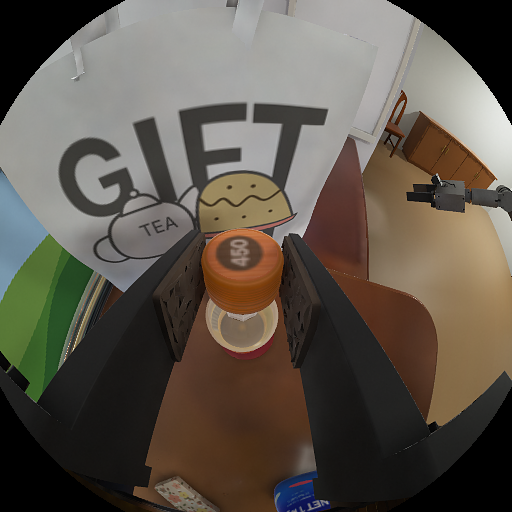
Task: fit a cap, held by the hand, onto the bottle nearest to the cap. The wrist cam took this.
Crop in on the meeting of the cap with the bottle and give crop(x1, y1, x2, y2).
crop(170, 230, 320, 380)
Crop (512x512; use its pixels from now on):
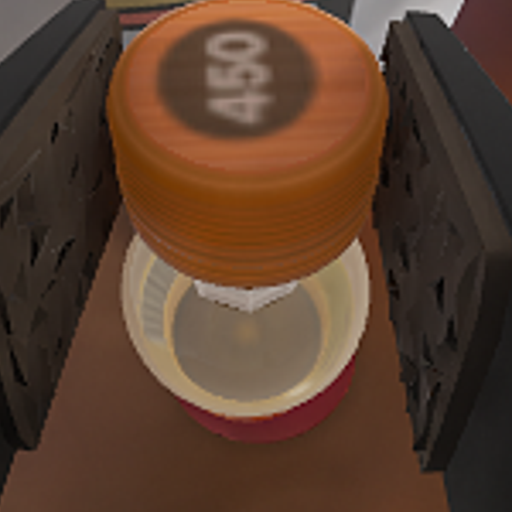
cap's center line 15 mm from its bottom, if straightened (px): (248, 130)
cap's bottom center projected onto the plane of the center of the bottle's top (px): (248, 254)

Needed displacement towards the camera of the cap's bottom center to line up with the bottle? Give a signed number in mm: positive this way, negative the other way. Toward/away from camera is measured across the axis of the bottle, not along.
-5

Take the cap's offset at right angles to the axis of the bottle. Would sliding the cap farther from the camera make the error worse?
No
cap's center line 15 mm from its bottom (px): (247, 99)

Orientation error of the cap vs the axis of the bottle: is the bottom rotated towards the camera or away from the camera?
towards
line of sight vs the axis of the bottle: 16°
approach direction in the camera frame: [-0.06, 0.47, 0.88]
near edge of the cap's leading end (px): (250, 290)
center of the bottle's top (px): (243, 227)
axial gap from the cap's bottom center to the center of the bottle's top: 39 mm
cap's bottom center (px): (248, 179)
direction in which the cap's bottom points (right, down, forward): [-0.05, 0.69, 0.72]
